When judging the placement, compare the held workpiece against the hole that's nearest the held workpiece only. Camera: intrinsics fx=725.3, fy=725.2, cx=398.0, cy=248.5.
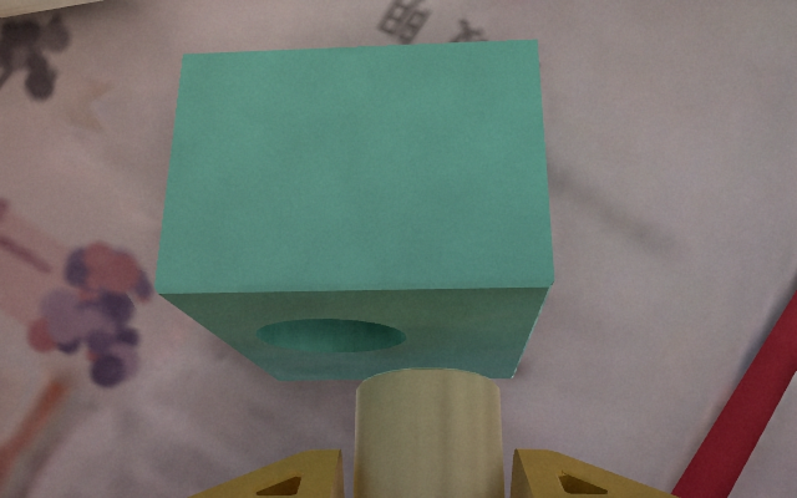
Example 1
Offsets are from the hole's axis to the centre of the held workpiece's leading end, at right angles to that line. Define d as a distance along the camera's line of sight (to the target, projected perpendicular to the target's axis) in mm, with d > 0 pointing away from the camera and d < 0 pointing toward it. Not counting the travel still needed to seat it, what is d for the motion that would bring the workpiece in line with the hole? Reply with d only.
-2
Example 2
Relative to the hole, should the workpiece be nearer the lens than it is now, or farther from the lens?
Nearer
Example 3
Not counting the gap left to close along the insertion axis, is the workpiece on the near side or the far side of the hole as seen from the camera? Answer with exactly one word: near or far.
far
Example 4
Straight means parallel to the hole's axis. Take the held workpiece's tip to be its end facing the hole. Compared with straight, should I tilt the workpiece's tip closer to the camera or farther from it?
Closer to the camera.
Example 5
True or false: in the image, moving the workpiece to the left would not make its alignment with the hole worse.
True
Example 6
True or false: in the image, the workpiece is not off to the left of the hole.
True
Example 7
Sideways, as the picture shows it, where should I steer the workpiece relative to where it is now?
Further left
